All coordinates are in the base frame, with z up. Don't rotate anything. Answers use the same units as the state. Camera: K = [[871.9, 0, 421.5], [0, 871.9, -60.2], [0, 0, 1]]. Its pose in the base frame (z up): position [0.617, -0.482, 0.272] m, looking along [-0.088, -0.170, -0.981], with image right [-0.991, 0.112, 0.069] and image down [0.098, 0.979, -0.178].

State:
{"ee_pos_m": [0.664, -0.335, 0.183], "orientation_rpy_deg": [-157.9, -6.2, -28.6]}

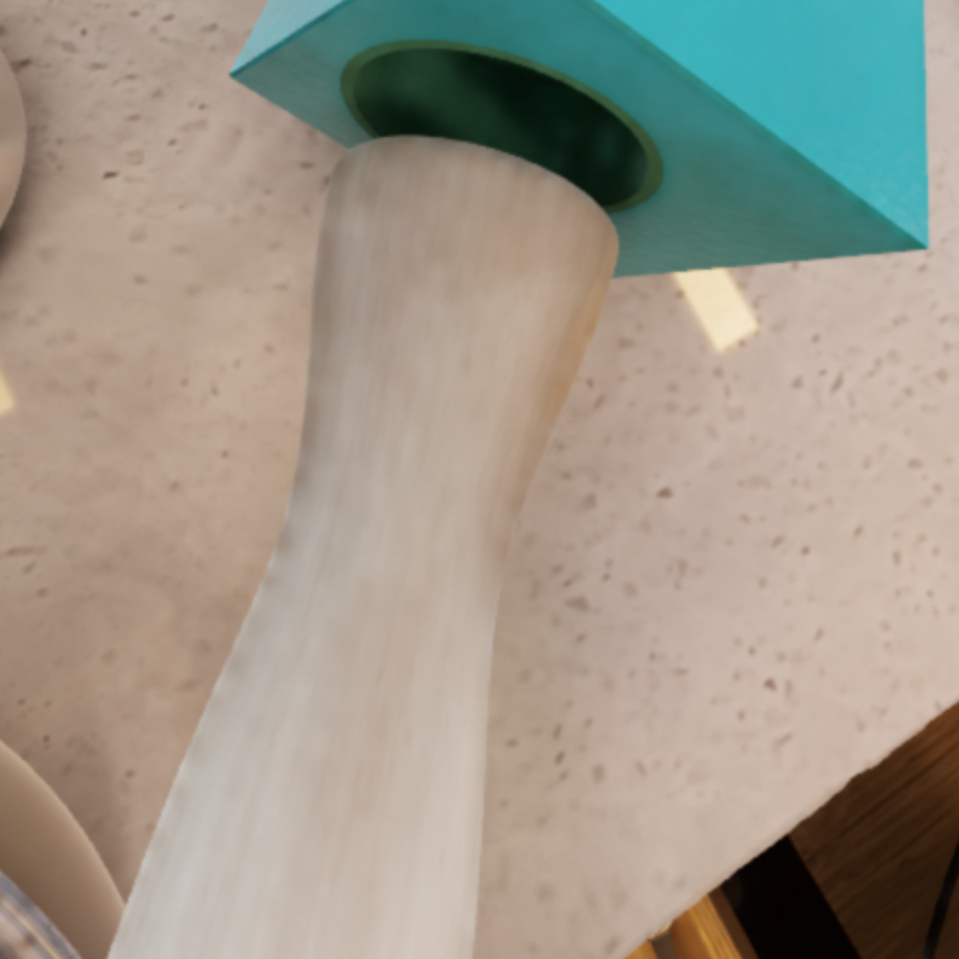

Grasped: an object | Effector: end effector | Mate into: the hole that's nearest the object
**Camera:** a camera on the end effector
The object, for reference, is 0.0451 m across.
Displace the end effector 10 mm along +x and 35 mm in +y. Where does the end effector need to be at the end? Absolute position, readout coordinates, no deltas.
[0.674, -0.300, 0.183]
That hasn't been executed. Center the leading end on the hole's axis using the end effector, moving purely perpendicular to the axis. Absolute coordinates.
[0.664, -0.339, 0.190]
